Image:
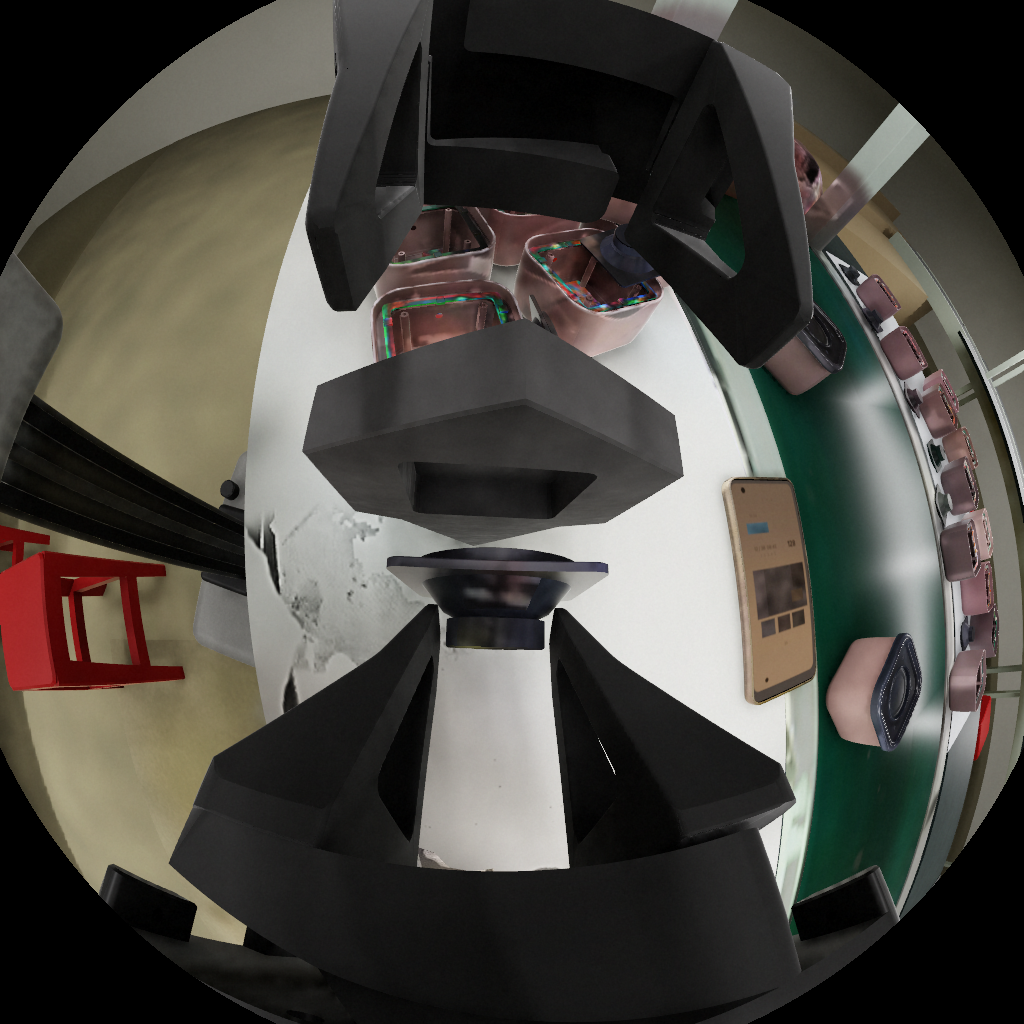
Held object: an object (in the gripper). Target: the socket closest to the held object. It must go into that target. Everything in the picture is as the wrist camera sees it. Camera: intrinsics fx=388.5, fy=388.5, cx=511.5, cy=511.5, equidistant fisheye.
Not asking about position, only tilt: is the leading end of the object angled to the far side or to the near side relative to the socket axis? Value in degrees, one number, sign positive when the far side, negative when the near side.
+5.9
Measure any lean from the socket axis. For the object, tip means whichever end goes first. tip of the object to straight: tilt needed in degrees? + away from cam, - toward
-5.9°
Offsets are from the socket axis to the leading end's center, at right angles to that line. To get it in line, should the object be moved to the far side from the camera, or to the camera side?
To the far side from the camera, 5.3 mm.
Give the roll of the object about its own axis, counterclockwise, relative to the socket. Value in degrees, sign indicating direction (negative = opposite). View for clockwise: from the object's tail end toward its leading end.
+6.1
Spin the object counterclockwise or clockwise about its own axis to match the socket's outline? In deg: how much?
6.1° clockwise
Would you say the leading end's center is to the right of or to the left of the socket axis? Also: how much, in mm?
2.4 mm right
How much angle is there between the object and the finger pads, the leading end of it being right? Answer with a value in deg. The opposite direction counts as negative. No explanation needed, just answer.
0.0
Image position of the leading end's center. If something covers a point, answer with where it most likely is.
(497, 564)
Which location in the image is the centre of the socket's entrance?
(490, 496)
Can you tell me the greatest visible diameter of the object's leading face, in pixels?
160
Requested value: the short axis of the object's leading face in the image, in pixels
36
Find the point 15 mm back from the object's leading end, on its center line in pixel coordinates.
(495, 615)
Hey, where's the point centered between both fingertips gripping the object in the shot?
(495, 622)
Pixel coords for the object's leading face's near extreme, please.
(498, 543)
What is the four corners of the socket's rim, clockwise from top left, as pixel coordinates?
(395, 460), (601, 474), (551, 519), (414, 512)
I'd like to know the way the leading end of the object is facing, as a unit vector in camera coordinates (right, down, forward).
[0.02, -0.94, 0.35]
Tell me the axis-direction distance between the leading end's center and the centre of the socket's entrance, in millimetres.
22.4
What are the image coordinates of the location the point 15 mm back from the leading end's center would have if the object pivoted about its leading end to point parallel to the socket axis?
(496, 616)
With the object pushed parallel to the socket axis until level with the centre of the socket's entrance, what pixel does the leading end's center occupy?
(498, 491)
